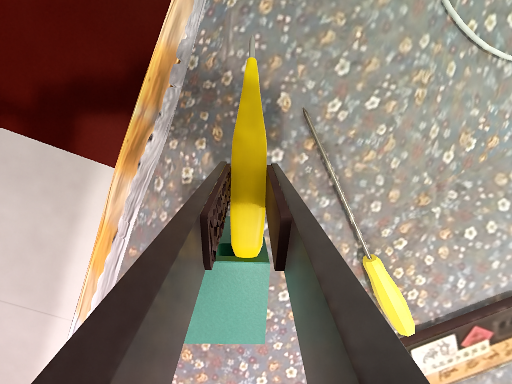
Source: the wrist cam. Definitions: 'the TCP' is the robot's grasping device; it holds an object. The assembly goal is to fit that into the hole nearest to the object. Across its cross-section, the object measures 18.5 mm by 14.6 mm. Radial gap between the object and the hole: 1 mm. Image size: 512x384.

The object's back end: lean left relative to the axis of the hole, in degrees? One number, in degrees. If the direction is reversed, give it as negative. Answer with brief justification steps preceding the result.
Leading end at (246, 253)
50 mm back along its center line: (249, 163)
If it were straight, that would be at (250, 163)
The difference has a component of 1.5 px left
At about 1.9 px/mm, that's 1.5 / 1.9 = 0.8 mm
Its back end leans asin(0.8 / 50) = 1° that way, so its leading end points right
Answer: 1
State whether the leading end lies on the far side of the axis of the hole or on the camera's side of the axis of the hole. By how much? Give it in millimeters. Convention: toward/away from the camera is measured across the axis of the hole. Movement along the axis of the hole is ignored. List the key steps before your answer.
Leading end at (246, 253), hole at (233, 249)
Gap along the axis ≈ 2.2 mm
Pushed straight in, it lands at (246, 257)
Its miss has a component of 7.5 px towards the camera
Scale that way ≈ 0.83 px/mm
Offset = 7.5 / 0.83 = 9.0 mm
Answer: 9.0 mm to the camera's side
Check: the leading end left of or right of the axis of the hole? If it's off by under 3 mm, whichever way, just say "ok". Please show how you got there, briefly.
Leading end at (246, 253), hole at (233, 249)
Gap along the axis ≈ 2.2 mm
Pushed straight in, it lands at (246, 257)
Its miss has a component of 12.8 px right
Scale that way ≈ 1.7 px/mm
Offset = 12.8 / 1.7 = 7.5 mm
Answer: right
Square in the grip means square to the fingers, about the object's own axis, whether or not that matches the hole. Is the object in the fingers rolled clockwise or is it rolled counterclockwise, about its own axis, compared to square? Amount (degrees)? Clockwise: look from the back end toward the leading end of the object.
2 degrees counterclockwise
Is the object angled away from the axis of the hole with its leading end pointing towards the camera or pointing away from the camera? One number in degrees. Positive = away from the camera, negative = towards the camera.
-2
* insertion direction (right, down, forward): [-0.05, 0.99, 0.14]
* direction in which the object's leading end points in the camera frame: [-0.03, 0.99, 0.12]
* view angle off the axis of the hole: 64 degrees
